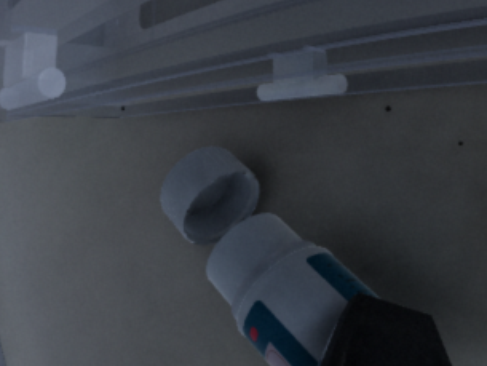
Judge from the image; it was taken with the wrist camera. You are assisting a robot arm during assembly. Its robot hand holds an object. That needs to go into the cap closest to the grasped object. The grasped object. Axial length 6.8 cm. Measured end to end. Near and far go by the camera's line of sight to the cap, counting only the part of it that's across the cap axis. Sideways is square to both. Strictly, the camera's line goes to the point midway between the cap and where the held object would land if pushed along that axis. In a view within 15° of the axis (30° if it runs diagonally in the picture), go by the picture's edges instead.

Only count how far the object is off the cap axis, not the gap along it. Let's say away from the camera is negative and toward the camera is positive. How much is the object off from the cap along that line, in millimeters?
+11.0 mm

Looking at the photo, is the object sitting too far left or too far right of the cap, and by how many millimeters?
Too far left, 4.0 mm

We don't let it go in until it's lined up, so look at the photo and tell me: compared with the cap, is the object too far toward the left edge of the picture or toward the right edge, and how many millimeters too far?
Toward the left edge, 4.0 mm
